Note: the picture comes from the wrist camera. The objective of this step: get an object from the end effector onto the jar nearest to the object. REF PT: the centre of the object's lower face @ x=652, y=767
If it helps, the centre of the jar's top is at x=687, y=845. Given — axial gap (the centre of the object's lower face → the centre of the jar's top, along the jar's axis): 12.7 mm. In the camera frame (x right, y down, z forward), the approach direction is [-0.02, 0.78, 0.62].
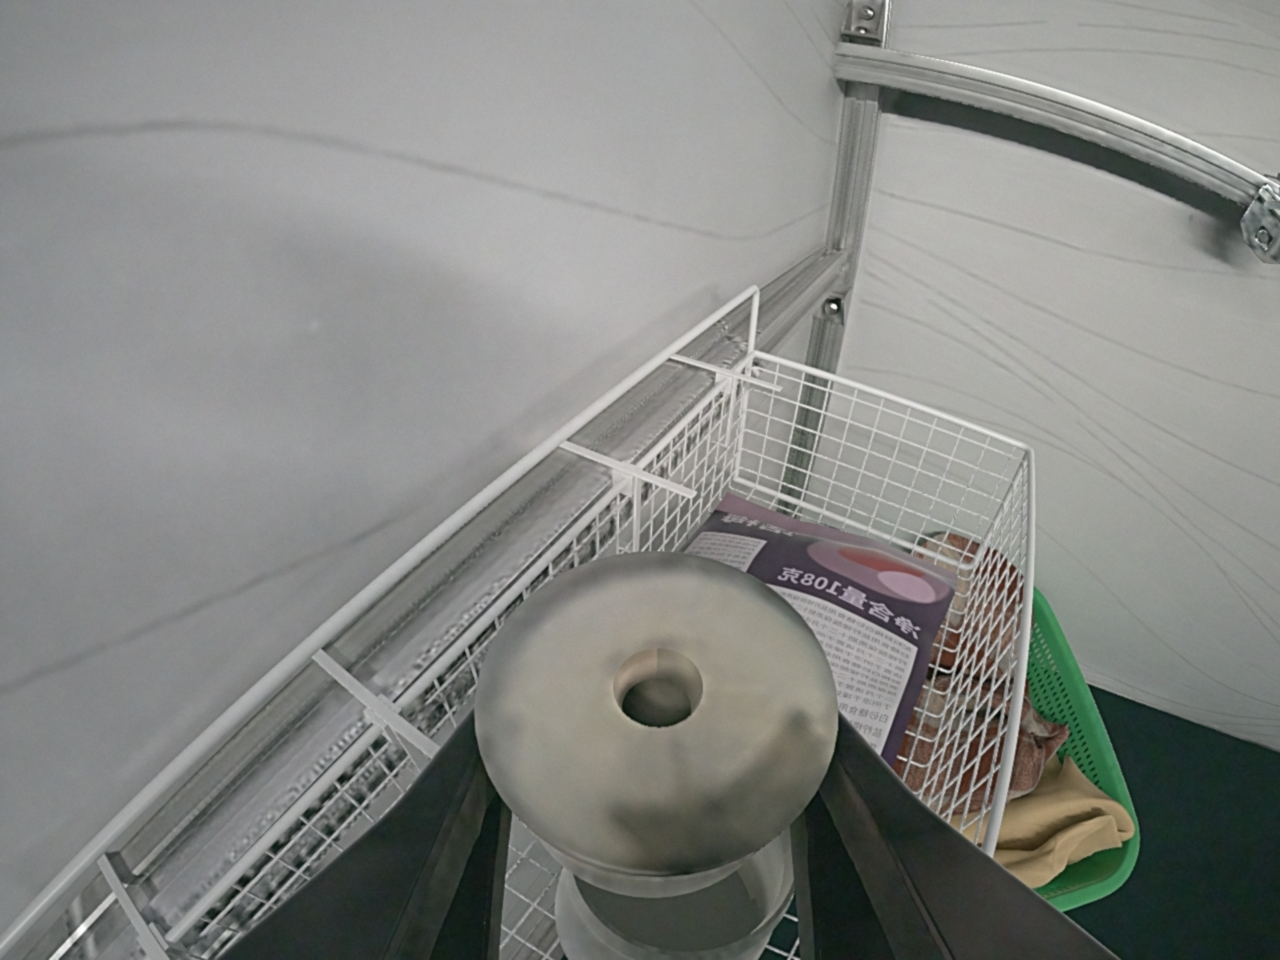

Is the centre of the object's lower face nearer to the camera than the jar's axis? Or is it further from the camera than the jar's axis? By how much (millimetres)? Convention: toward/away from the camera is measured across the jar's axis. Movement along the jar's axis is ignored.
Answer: further, 10 mm
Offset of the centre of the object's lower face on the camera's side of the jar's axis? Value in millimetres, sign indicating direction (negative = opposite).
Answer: -10
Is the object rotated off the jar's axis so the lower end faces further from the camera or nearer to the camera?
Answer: further
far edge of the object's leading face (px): x=673, y=655
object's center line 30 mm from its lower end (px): x=656, y=704
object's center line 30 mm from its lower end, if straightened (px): x=658, y=685
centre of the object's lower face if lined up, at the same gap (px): x=693, y=825
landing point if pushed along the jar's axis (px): x=650, y=791
